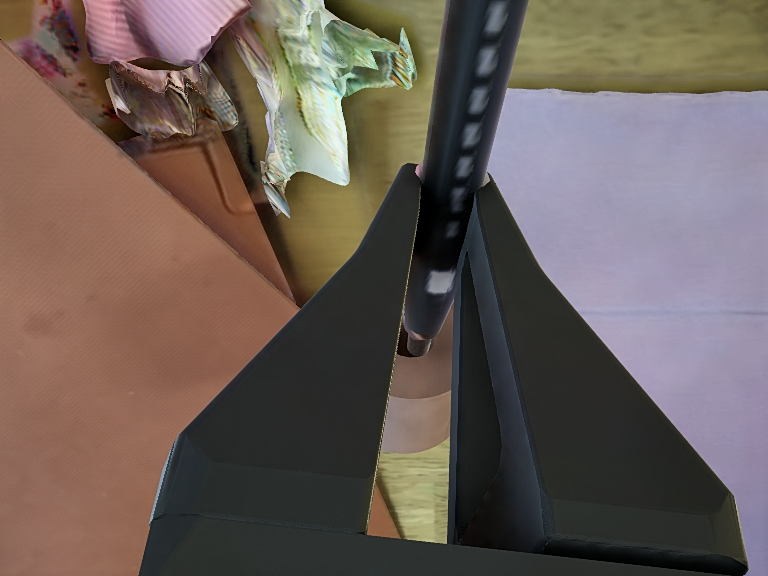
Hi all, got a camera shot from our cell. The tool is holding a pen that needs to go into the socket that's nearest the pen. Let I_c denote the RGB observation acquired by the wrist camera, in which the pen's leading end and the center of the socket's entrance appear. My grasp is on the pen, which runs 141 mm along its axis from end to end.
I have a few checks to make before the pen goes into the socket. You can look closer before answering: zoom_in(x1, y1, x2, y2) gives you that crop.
zoom_in(270, 190, 530, 450)
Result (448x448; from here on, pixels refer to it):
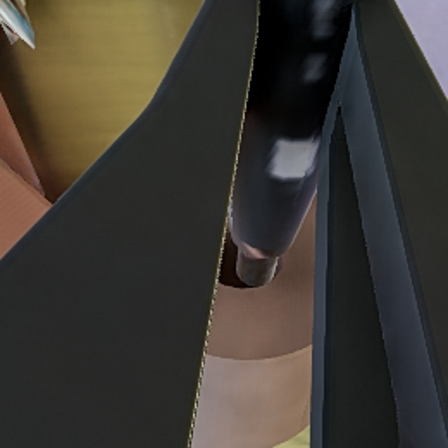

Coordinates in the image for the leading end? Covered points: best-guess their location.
[255, 269]

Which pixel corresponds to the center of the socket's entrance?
[240, 252]

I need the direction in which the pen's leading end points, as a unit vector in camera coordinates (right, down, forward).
[-0.04, 0.51, 0.86]

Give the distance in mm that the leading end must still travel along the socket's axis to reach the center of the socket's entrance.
4.9 mm

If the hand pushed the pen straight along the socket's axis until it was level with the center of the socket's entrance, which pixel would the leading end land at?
[252, 288]

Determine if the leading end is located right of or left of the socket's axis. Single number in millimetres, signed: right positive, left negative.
2.6

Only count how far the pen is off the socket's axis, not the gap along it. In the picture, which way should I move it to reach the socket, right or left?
left

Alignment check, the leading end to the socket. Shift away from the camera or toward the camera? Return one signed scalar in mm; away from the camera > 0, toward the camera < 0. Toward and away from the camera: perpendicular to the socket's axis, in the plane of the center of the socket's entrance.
6.1

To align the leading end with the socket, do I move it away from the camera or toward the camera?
away

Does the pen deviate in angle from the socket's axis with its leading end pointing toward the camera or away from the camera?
away

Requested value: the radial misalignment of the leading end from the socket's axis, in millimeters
6.6
